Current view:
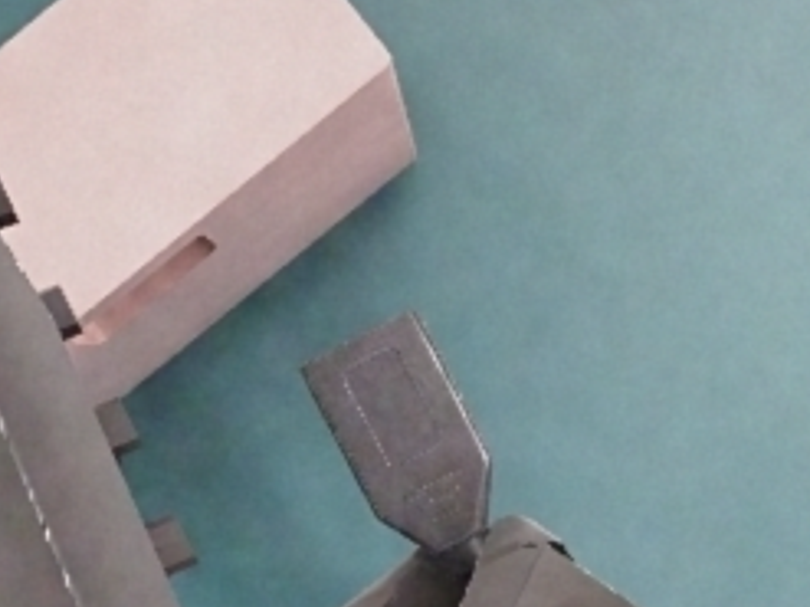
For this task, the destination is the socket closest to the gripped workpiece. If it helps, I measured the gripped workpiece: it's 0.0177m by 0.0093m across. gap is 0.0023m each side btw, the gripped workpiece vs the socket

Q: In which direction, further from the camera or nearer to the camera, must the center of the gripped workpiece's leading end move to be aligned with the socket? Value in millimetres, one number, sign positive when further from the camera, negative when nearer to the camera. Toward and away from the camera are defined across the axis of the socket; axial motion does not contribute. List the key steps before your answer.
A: Leading end at [357, 337], socket at [147, 292]
Gap along the axis ≈ 22.5 mm
Pushed straight in, it lands at [252, 205]
Its miss has a component of 3.3 px nearer to the camera
Scale that way ≈ 1.64 px/mm
Offset = 3.3 / 1.64 = 2.0 mm
=> 2.0
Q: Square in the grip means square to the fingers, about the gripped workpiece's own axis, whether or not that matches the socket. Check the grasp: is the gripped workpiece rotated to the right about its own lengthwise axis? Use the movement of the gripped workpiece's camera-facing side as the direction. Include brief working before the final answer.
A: Across its leading end, its midline runs from [300, 367] to [415, 307]
Square in the fingers, that would run from [304, 366] to [412, 307]
So it's rolled about 15° to the right
=> Yes
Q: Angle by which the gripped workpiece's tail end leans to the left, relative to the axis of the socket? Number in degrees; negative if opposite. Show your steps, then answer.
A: Leading end at [357, 337]
30 mm back along its center line: [459, 536]
If it were straight, that would be at [497, 512]
The difference has a component of 44.2 px to the left
At about 7.41 px/mm, that's 44.2 / 7.41 = 6.0 mm
Its tail end leans asin(6.0 / 30) = 12° that way, so its leading end points to the right
=> 12
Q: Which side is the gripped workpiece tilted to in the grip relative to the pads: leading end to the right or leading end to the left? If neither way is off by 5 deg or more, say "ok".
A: ok
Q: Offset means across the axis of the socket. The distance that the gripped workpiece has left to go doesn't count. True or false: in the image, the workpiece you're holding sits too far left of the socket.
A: False
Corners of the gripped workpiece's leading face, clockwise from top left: [296, 365], [414, 304], [416, 310], [303, 368]
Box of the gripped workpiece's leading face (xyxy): [296, 304, 416, 368]
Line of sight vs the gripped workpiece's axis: 85 deg
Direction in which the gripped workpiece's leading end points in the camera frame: [-0.46, -0.89, -0.04]
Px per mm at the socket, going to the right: 7.5
